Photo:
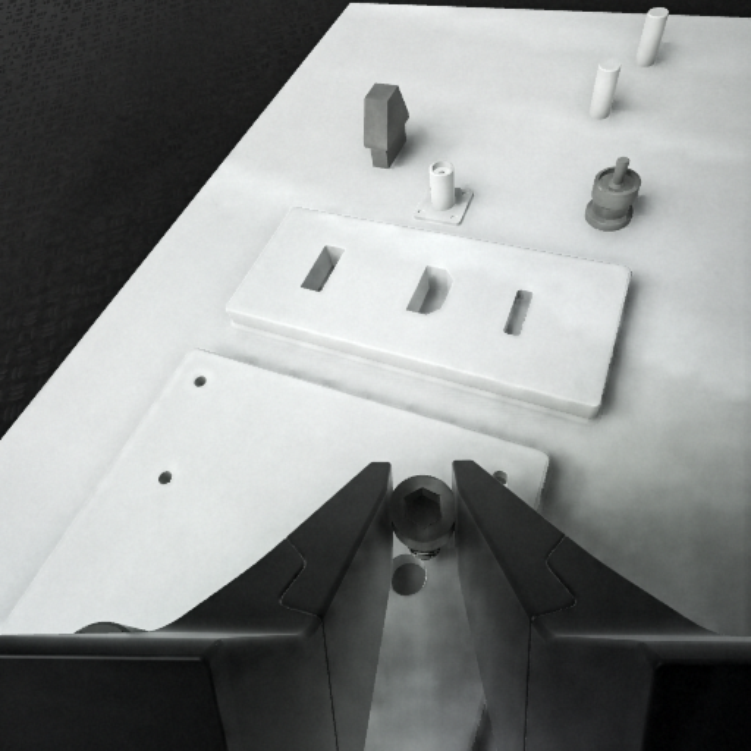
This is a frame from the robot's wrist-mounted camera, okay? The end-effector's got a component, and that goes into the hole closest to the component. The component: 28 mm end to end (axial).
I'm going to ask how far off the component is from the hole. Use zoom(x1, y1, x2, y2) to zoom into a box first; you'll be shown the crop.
zoom(330, 480, 480, 630)
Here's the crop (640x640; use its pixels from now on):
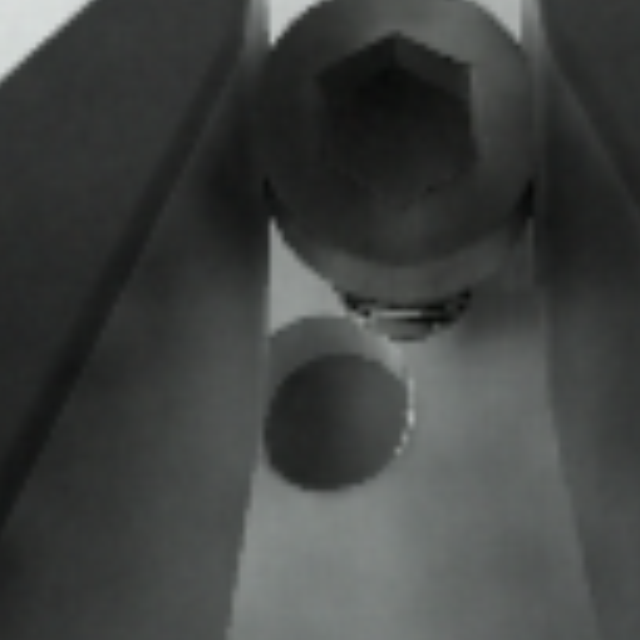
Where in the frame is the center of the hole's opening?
x=326, y=400
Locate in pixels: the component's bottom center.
x=403, y=262
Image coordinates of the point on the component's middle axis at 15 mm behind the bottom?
x=400, y=192
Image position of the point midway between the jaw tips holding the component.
x=371, y=25
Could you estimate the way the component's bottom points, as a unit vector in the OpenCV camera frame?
[0.09, 0.50, 0.86]
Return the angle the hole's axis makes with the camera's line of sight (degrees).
12.8
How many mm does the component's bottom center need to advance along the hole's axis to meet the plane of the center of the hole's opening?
Hard to tell from nearly end-on: probably 0 to 11 mm. A side view would settle it.
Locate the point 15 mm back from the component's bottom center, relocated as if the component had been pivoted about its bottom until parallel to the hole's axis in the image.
x=381, y=181
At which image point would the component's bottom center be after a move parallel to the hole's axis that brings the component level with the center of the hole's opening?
x=404, y=267
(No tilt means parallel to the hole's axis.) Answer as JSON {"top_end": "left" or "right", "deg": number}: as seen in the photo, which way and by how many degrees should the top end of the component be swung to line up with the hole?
{"top_end": "left", "deg": 3.4}
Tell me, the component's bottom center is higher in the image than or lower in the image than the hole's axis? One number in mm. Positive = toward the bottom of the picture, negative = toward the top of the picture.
-6.8
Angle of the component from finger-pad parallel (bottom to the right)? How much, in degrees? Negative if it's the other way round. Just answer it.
0.0
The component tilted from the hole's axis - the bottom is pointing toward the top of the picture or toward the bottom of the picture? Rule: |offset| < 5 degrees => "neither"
neither
